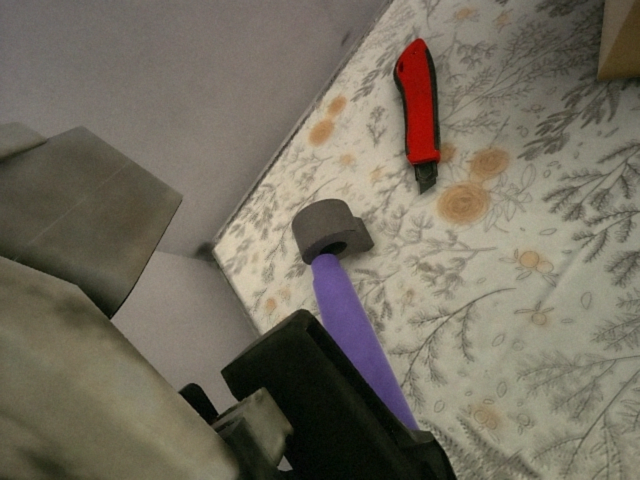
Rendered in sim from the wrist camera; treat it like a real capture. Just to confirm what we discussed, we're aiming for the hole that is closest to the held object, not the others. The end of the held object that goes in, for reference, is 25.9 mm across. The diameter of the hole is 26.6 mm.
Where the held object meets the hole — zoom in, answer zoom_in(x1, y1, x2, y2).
zoom_in(240, 190, 420, 370)
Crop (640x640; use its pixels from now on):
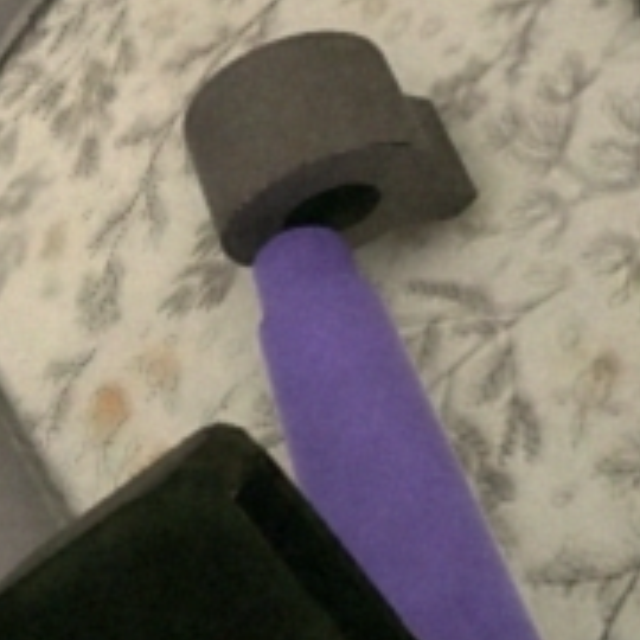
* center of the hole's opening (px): [332, 212]
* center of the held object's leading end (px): [300, 261]
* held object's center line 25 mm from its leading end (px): [327, 337]
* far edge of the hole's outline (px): [338, 232]
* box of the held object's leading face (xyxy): [251, 223, 347, 296]
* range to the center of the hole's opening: 22.8 cm
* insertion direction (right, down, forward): [-0.32, -0.82, 0.47]
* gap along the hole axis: 9.1 mm
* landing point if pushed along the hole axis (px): [288, 230]
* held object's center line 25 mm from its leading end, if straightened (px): [335, 353]

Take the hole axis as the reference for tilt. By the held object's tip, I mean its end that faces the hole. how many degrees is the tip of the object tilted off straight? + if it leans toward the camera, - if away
-20°

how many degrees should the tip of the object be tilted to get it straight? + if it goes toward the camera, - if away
+20°

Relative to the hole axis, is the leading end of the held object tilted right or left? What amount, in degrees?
0 degrees
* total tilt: 20 degrees
